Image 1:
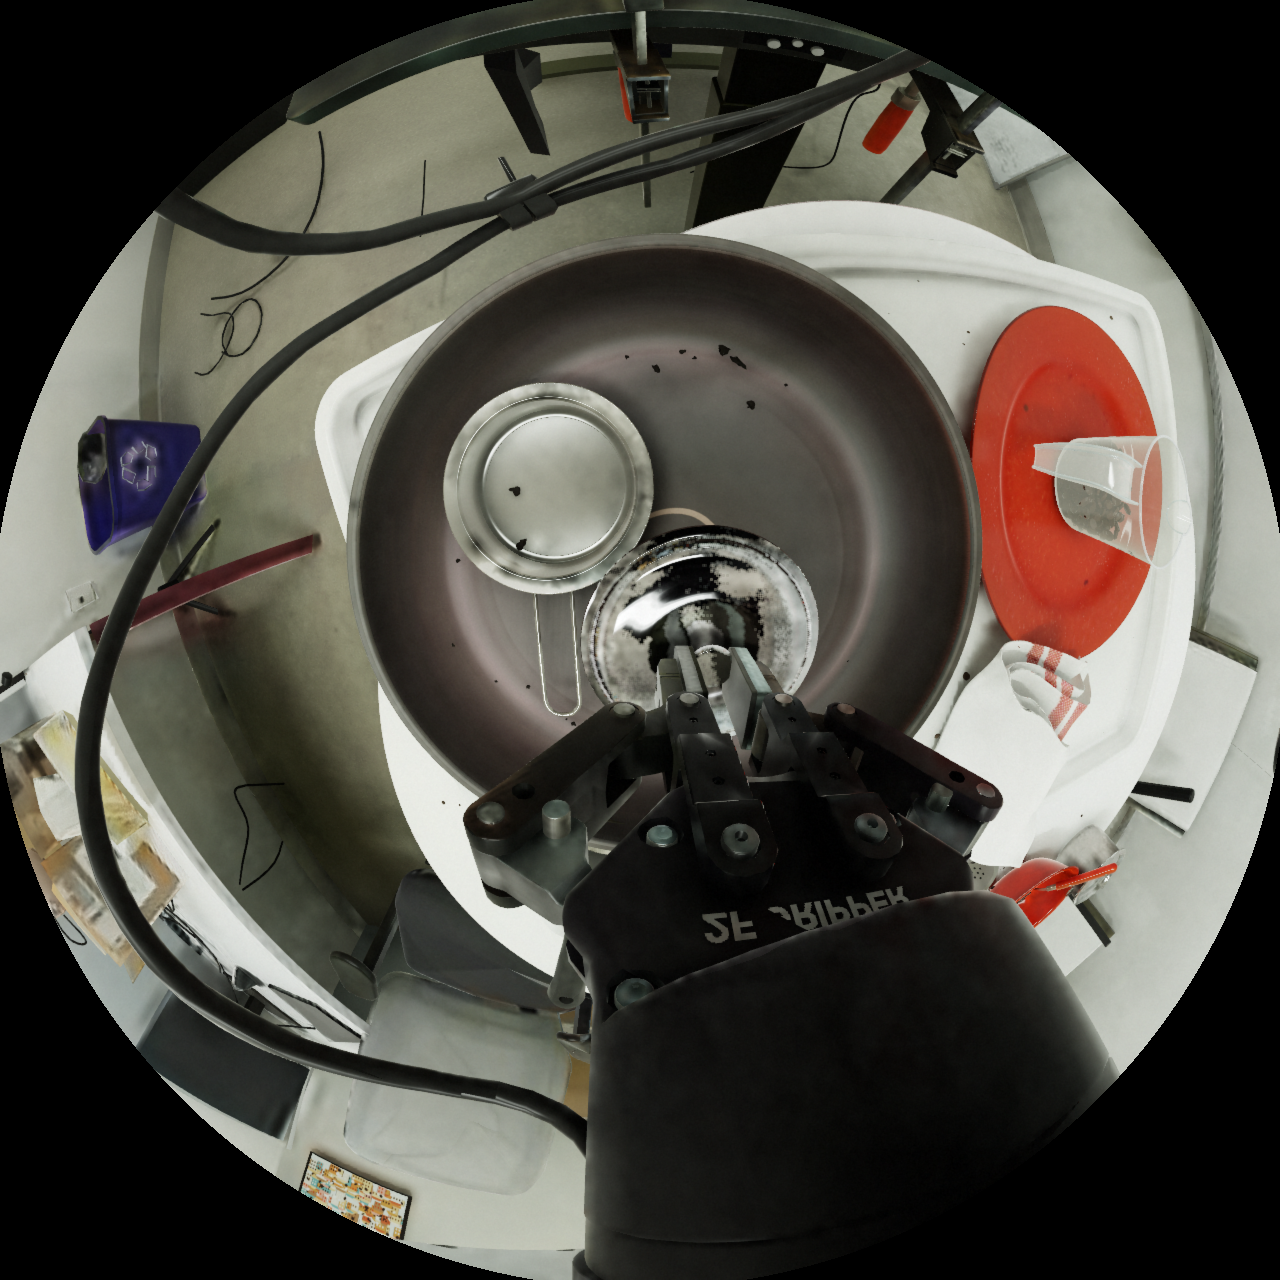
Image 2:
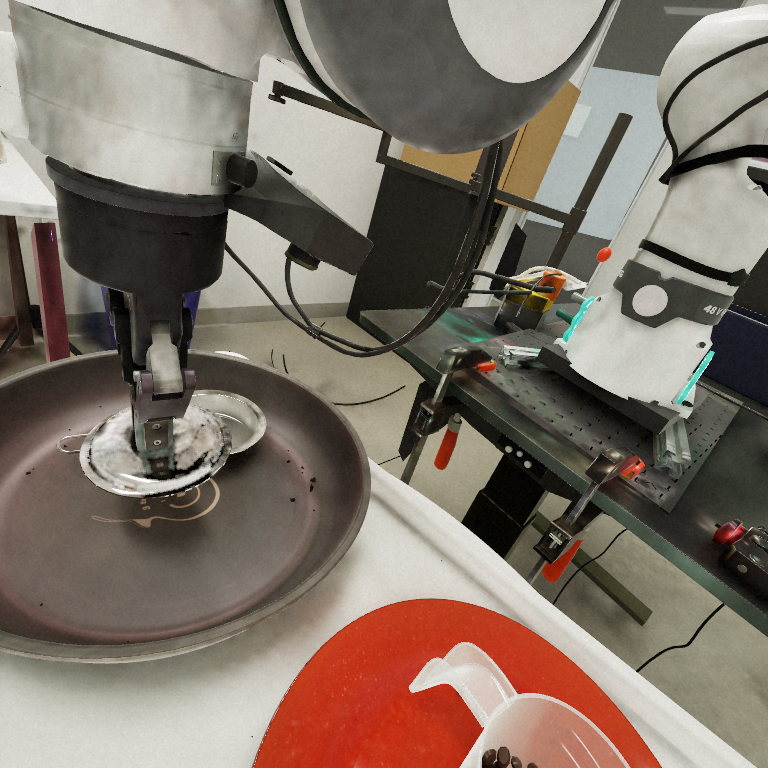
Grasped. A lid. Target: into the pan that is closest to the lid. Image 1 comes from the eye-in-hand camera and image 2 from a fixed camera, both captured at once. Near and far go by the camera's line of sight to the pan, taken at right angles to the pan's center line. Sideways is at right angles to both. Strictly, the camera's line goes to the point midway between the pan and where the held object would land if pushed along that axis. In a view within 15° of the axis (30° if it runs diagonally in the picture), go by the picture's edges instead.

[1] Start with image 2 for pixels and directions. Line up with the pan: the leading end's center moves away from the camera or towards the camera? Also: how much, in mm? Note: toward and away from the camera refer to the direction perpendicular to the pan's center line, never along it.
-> 14.4 mm away
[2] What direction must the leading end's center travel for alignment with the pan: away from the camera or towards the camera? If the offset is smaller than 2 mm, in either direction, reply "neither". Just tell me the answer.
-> away
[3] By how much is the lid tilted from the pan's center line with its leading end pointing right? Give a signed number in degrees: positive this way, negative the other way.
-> 4
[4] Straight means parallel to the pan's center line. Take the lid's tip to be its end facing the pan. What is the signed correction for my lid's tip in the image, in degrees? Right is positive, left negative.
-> -4°
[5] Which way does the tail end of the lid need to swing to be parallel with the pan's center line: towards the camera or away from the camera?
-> away
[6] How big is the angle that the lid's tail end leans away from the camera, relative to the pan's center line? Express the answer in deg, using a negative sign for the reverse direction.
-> -4
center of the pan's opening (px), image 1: (675, 595)
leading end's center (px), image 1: (703, 645)
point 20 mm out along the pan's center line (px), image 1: (678, 610)
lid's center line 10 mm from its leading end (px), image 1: (707, 658)
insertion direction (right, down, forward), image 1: [0.02, -0.37, 0.93]
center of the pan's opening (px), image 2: (181, 445)
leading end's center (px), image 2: (161, 444)
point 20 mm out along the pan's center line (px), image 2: (182, 425)
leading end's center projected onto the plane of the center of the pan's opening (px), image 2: (161, 458)
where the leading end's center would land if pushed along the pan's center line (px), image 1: (700, 633)
